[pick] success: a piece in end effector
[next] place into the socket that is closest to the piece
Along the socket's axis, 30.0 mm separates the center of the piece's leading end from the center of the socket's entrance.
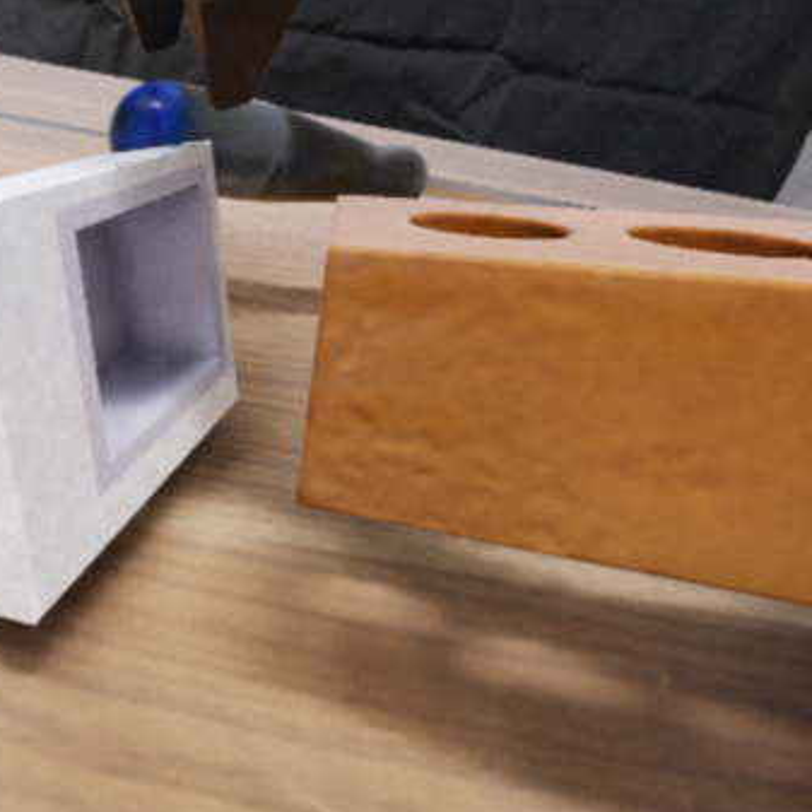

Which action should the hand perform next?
Tilt the piece's tail end 6.9 degrees up in the image and 13.4 degrees towards the camera, pivoting on its leading end. Shift the piece 4 mm up in the image and 3 mm away from the camera. Then push it straight in.
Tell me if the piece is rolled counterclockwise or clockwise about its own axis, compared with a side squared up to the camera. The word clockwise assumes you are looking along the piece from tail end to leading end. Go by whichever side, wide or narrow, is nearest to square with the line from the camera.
counterclockwise
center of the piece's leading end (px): [318, 329]
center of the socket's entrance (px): [159, 307]
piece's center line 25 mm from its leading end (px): [493, 350]
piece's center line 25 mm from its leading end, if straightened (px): [497, 331]
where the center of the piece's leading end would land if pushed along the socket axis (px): [151, 328]
